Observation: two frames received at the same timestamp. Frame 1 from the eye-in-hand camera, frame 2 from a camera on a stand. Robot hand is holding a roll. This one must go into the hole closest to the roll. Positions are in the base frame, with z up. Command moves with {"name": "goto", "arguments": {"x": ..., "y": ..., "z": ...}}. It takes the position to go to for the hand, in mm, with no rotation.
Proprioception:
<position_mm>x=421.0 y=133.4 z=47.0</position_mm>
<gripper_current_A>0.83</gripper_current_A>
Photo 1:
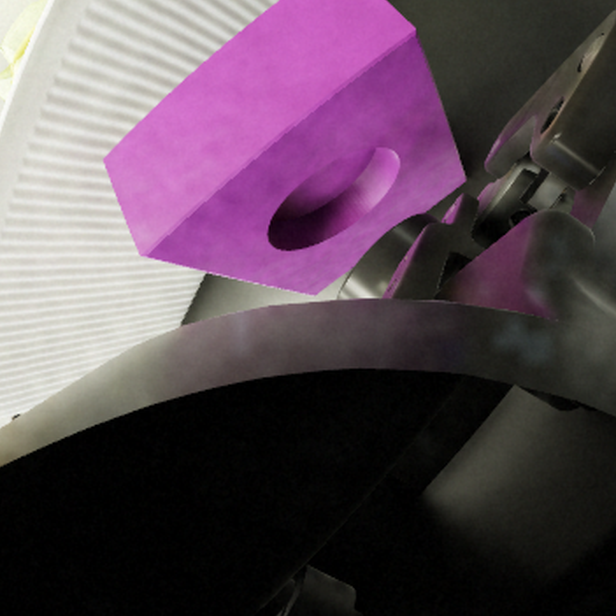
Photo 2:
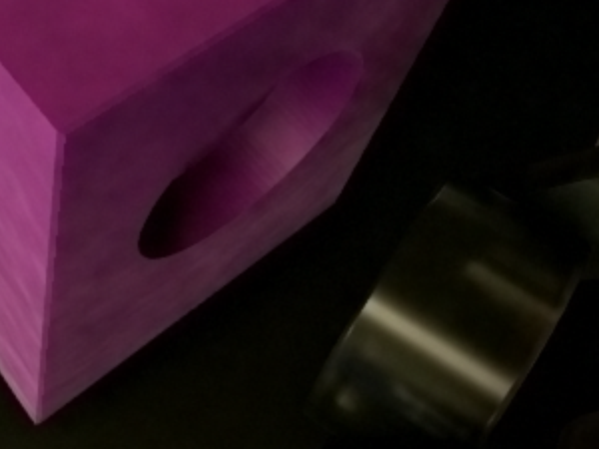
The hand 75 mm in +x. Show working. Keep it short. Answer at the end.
Now at x=421.0 y=133.4 z=47.0
Move by x=75.0 y=0.0 z=0.0
x: 421.0 + 75.0 = 496.0
y: 133.4 + 0.0 = 133.4
z: 47.0 + 0.0 = 47.0
Final answer: {"name": "goto", "arguments": {"x": 496.0, "y": 133.4, "z": 47.0}}
